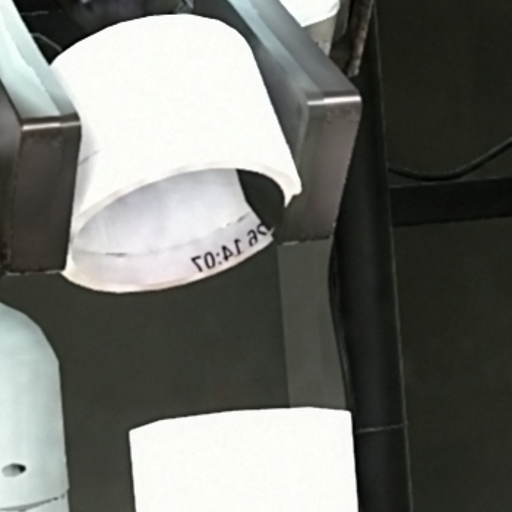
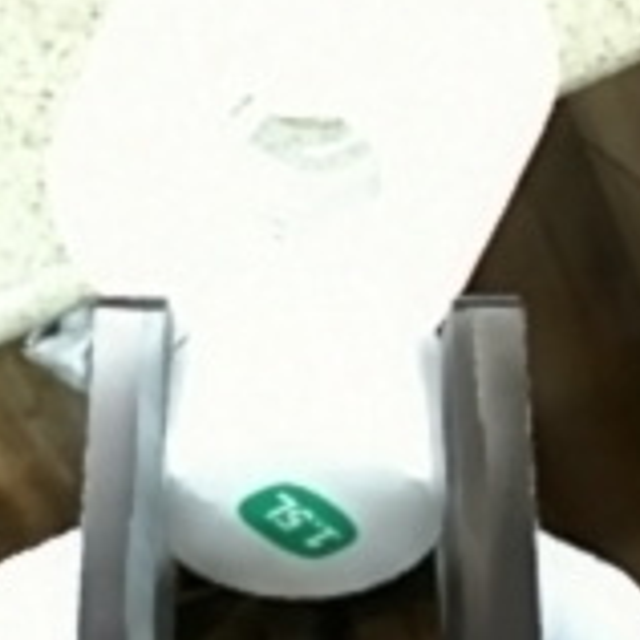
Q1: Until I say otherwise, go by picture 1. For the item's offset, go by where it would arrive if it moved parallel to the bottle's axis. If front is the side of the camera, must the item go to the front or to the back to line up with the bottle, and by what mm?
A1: To the front, 14.1 mm.
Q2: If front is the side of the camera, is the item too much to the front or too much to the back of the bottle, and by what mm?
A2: Too much to the back, 14.1 mm.
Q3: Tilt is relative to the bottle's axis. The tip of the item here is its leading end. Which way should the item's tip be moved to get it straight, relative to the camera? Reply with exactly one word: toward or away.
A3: away
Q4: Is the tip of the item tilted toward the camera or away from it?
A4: toward
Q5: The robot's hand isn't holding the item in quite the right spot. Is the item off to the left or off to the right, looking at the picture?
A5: It's off to the left.
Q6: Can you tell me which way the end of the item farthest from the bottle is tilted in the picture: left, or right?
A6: Left
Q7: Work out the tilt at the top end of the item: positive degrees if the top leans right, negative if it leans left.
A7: -10°
